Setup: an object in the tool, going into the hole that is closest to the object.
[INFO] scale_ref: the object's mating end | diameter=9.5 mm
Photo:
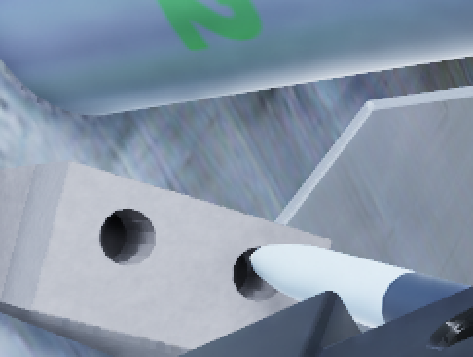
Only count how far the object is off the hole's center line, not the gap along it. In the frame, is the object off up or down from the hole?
up
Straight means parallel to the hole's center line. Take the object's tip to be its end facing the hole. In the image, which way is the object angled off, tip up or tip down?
Tip up
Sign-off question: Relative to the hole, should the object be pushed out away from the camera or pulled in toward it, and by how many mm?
Out away from the camera, 3.7 mm
